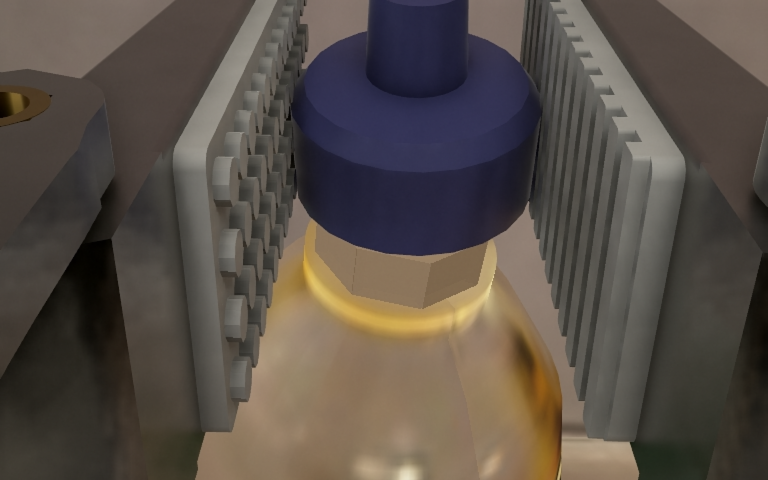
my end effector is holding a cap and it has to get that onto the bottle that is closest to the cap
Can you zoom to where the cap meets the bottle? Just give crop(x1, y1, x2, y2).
crop(170, 0, 590, 420)
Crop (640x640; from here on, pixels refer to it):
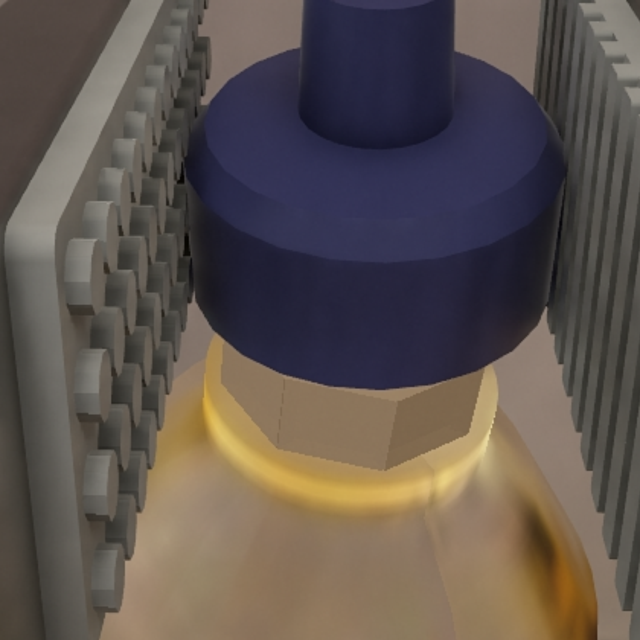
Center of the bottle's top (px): (365, 304)
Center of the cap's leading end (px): (370, 270)
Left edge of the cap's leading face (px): (194, 257)
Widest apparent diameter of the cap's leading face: 359 px
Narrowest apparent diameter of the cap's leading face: 217 px
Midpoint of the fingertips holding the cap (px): (373, 93)
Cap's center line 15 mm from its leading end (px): (376, 79)
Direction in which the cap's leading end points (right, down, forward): [0.00, 0.75, 0.66]
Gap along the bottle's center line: 3.2 mm
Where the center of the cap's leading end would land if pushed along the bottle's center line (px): (365, 305)
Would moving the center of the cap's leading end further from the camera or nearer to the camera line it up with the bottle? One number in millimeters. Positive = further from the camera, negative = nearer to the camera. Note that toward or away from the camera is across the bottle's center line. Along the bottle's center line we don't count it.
+0.1
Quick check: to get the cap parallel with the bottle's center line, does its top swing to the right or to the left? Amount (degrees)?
6 degrees right
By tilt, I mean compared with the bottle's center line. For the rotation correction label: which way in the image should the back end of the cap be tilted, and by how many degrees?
Right, 6°
